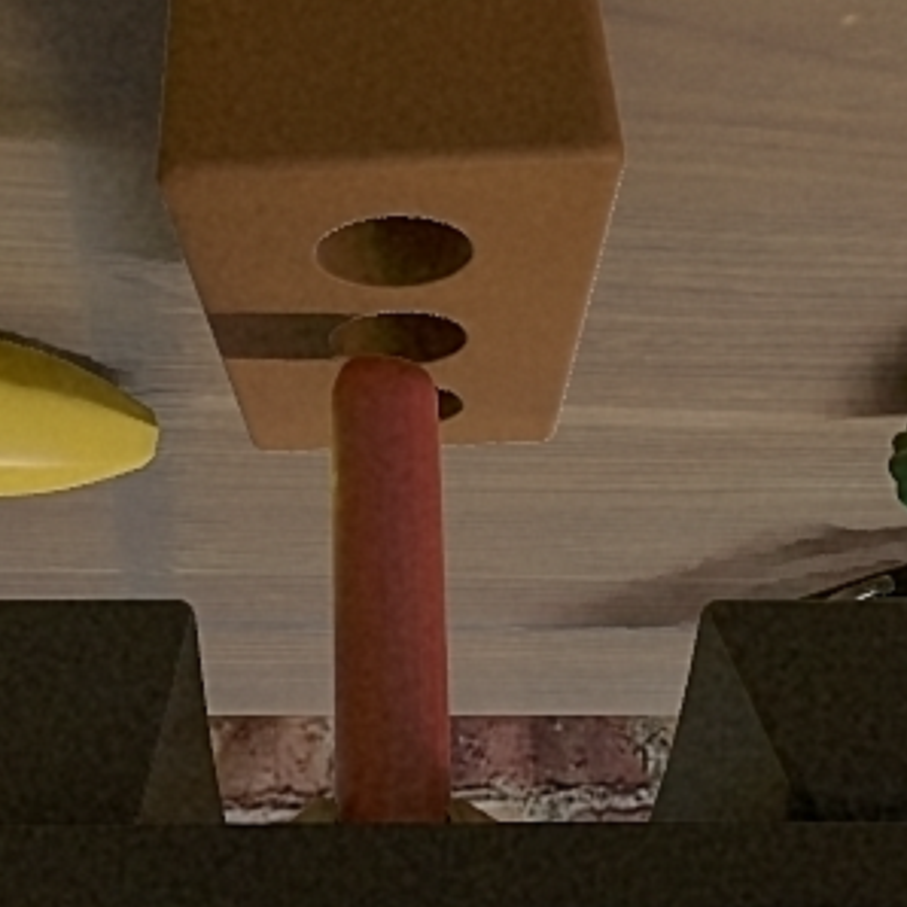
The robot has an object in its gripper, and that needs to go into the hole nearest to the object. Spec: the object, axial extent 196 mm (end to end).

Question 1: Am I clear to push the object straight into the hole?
Not yet. Swing the object's tail end 5.1° to the right and 3.9° further from the camera, pivoting on its leading end. Shift the object 2 mm to the right and 2 mm further from the camera. Then push it straight in.
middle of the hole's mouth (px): [397, 340]
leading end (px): [382, 363]
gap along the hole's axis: 4 mm
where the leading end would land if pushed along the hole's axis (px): [381, 335]
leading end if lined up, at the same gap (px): [399, 368]
